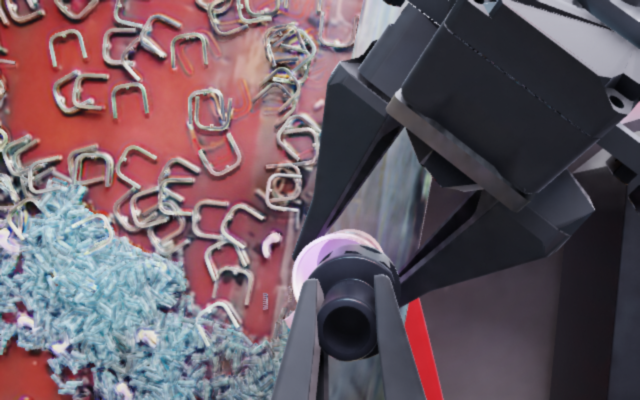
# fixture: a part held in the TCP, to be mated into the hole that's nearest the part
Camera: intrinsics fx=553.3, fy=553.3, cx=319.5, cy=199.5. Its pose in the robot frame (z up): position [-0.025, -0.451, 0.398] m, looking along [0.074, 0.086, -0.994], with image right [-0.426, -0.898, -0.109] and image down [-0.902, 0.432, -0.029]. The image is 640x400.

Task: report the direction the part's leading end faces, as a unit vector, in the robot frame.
[0.05, -0.02, -1.00]
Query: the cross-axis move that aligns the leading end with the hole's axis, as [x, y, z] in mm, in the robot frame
[3.5, 4.7, 0.0]
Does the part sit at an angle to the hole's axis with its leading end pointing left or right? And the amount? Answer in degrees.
0 degrees
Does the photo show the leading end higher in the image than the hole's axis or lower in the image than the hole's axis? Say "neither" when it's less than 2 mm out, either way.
neither
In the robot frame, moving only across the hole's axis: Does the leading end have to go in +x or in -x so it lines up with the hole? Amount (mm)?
3.5 mm +x
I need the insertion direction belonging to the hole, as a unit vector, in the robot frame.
[0.00, 0.00, -1.00]
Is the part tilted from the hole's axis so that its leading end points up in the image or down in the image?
up
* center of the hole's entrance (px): (338, 281)
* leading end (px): (356, 286)
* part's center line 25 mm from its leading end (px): (352, 303)
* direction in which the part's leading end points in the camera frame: [0.11, -0.02, 0.99]
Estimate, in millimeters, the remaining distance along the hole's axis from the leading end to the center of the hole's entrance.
Unclear from nearly end-on: about 0 to 18 mm. A side view would help.
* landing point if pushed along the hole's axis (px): (356, 285)
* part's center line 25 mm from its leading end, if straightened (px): (352, 298)
